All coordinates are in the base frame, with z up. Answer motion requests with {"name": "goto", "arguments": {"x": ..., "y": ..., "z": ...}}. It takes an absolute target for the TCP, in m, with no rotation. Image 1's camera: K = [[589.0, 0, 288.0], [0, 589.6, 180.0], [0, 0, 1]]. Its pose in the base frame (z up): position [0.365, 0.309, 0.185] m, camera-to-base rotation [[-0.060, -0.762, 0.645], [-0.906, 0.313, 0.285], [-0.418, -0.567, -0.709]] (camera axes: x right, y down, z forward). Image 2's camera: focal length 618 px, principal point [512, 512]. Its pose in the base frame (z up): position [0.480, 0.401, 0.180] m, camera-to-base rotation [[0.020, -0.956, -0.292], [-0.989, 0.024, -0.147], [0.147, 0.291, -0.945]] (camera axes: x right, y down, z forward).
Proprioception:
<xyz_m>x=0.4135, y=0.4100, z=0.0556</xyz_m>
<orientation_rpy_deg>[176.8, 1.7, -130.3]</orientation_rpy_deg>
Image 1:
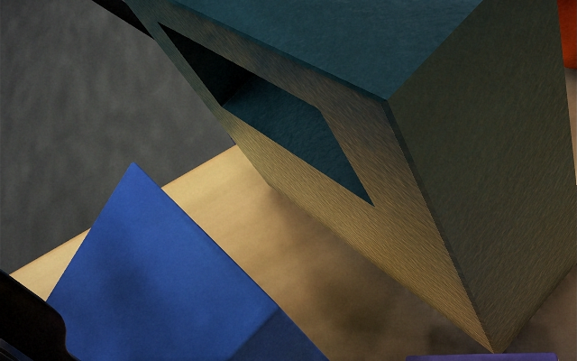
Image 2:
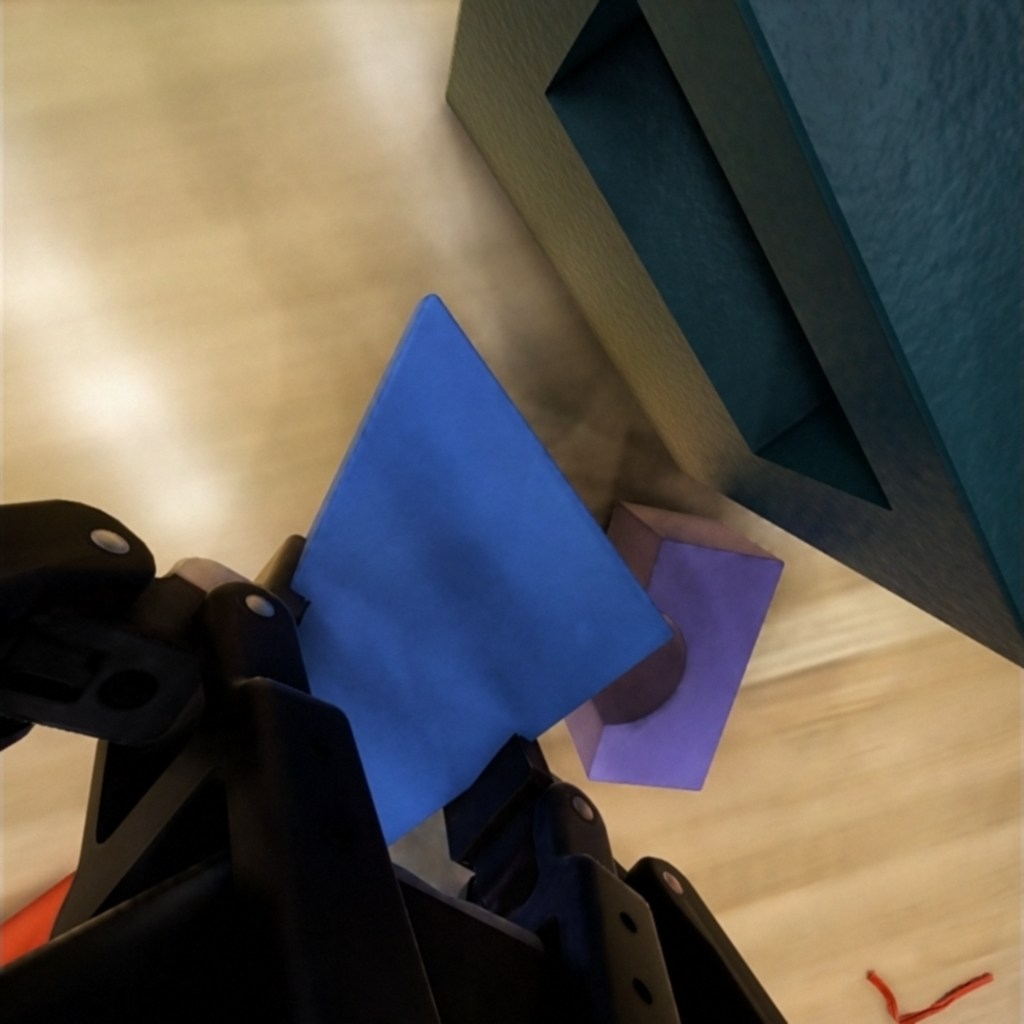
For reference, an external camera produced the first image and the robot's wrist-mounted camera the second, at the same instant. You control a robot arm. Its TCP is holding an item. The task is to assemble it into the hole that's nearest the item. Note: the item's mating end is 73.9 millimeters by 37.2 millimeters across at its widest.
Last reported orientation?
[176.8, 1.7, -130.3]
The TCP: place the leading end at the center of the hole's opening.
{"name": "goto", "arguments": {"x": 0.4442, "y": 0.3896, "z": 0.0754}}
